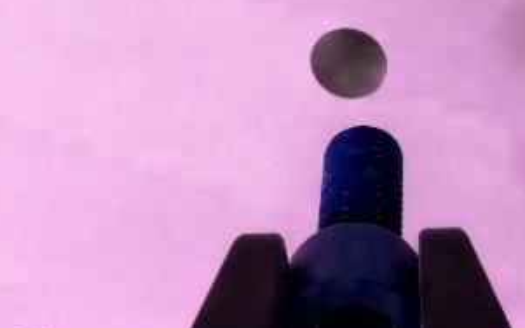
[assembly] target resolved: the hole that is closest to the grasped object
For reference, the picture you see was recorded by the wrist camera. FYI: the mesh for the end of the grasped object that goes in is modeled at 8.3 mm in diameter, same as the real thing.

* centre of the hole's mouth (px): [348, 64]
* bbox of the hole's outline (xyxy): [311, 29, 386, 98]
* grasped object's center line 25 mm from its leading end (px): [352, 308]
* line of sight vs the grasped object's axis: 33 deg
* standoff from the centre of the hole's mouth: 16.9 mm
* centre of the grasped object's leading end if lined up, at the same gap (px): [320, 136]
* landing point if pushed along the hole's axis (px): [387, 81]

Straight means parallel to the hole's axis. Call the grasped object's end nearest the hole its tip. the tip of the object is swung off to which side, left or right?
left

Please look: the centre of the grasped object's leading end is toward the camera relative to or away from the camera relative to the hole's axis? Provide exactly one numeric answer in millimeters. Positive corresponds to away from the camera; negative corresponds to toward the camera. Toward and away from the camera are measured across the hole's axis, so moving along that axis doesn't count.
0.5

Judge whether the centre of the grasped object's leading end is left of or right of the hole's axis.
right

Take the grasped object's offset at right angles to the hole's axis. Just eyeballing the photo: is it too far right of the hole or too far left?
It's too far right.
